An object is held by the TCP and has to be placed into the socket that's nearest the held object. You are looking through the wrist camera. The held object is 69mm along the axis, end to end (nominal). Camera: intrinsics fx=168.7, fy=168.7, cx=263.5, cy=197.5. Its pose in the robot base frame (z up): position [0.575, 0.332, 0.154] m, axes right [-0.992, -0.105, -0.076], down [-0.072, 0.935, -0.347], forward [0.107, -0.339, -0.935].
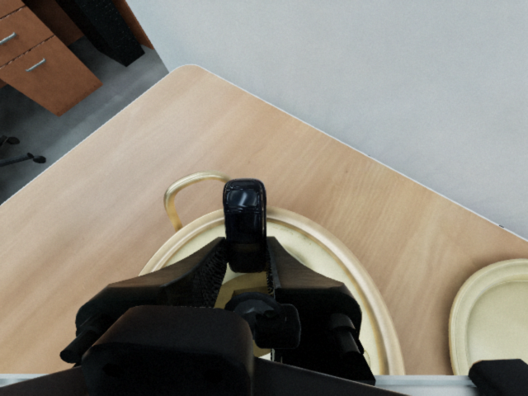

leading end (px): (248, 271)
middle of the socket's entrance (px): (251, 294)
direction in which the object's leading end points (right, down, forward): [0.01, 0.97, 0.25]
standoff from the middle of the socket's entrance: 17.8 mm
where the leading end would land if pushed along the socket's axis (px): (252, 294)
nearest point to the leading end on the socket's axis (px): (247, 271)
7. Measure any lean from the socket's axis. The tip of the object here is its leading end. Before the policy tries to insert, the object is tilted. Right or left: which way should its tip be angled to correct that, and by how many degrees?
Right, 6 degrees
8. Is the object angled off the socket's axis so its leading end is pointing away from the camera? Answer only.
yes
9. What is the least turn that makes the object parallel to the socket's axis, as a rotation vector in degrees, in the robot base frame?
[9, 5, 7]
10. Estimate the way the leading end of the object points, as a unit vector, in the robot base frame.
[-0.06, 0.82, -0.57]
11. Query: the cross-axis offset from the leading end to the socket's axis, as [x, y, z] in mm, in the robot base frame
[0.8, 0.1, -0.1]
